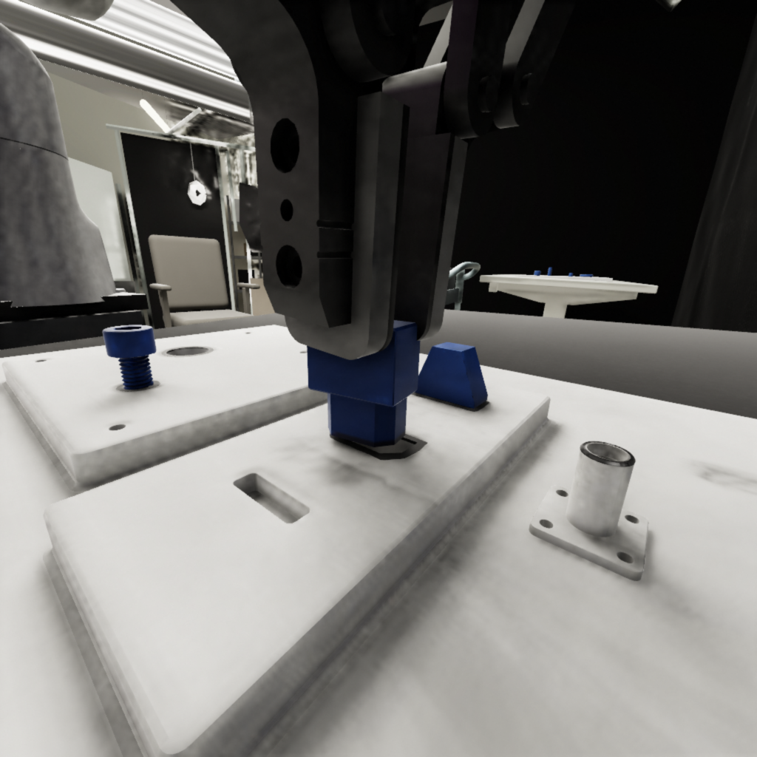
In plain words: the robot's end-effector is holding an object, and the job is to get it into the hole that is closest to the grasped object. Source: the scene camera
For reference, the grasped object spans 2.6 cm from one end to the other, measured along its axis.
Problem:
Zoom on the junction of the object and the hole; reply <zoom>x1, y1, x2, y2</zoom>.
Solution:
<zoom>270, 320, 450, 500</zoom>
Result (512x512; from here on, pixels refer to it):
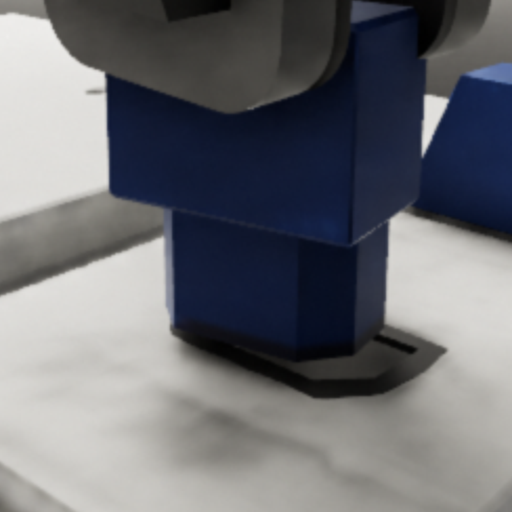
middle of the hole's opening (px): [294, 334]
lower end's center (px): [263, 323]
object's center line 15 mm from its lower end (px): [264, 142]
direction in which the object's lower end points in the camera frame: [-0.02, 0.96, 0.29]
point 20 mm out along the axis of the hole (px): [300, 99]
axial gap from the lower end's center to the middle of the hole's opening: 2 mm
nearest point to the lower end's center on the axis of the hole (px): [295, 312]
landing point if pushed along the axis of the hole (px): [262, 346]
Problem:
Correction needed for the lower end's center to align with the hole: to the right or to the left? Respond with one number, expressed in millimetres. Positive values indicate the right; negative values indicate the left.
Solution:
+3
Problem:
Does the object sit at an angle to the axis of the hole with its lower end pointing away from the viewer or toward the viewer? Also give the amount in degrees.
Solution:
toward, 1 degree
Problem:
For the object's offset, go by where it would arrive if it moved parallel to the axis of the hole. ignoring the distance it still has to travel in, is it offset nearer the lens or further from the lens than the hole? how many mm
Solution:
nearer the lens, 2 mm
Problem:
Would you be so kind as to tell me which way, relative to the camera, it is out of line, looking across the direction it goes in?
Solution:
Toward the camera
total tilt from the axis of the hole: 1 degree
